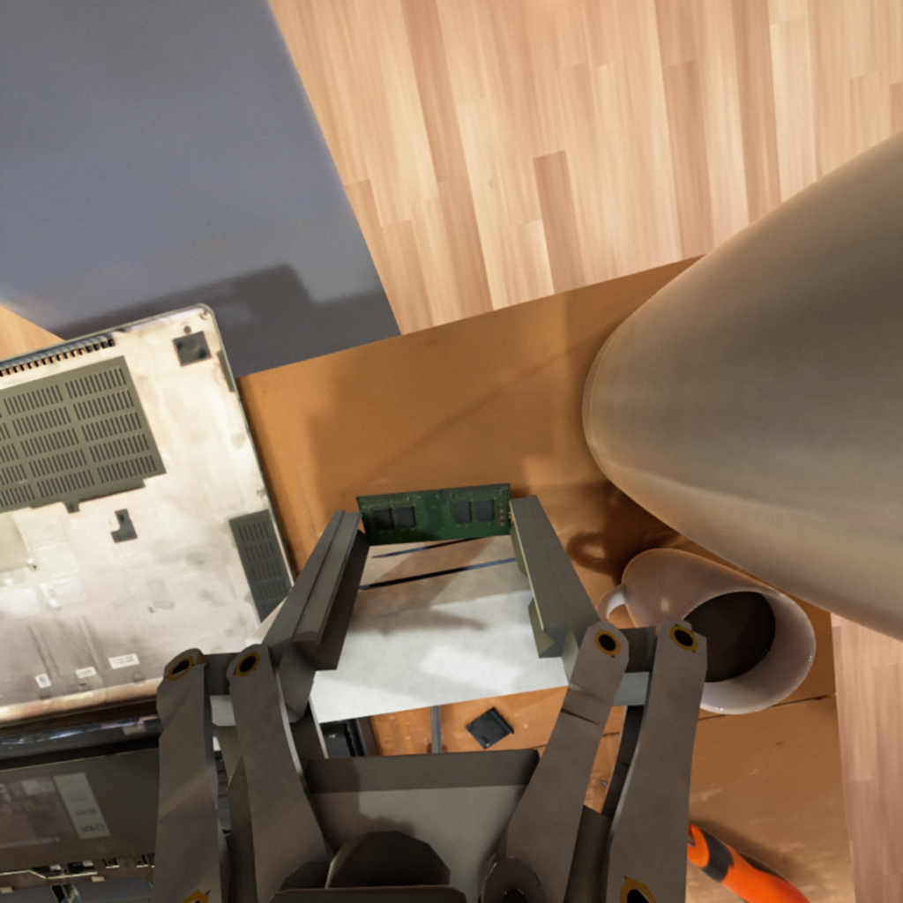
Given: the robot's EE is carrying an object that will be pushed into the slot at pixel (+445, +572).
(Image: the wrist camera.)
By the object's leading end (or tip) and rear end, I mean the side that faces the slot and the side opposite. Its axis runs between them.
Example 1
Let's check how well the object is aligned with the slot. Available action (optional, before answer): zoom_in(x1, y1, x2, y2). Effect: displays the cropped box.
zoom_in(320, 350, 640, 670)
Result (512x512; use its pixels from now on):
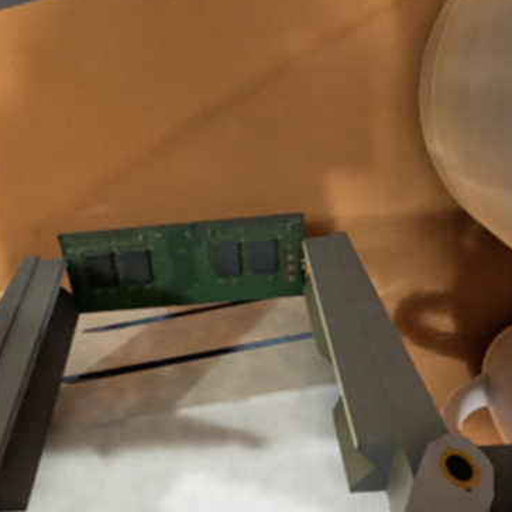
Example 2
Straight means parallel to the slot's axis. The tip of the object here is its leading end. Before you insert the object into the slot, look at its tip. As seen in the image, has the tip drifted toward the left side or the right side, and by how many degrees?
The left side, 4 degrees
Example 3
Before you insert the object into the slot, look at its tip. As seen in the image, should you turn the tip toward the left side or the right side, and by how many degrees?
The right side, 4 degrees
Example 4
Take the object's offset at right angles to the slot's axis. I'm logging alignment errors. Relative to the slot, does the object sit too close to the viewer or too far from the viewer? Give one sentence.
It sits too far from the viewer.
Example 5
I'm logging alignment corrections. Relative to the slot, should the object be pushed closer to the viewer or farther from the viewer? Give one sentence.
It should be pushed closer to the viewer.
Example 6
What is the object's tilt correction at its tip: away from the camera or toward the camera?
The tip needs 16° toward the camera.
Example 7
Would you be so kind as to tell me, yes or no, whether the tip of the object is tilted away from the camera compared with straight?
Yes
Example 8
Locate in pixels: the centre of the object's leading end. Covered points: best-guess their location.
[190, 304]
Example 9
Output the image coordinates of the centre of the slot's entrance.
[201, 356]
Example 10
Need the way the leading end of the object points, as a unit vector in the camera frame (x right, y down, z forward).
[0.10, 0.92, 0.38]
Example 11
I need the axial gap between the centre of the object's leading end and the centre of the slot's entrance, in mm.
10.6 mm
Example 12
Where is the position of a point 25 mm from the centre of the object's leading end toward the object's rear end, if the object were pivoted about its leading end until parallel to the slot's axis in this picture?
[172, 226]
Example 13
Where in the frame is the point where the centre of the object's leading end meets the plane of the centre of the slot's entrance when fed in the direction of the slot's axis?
[198, 336]
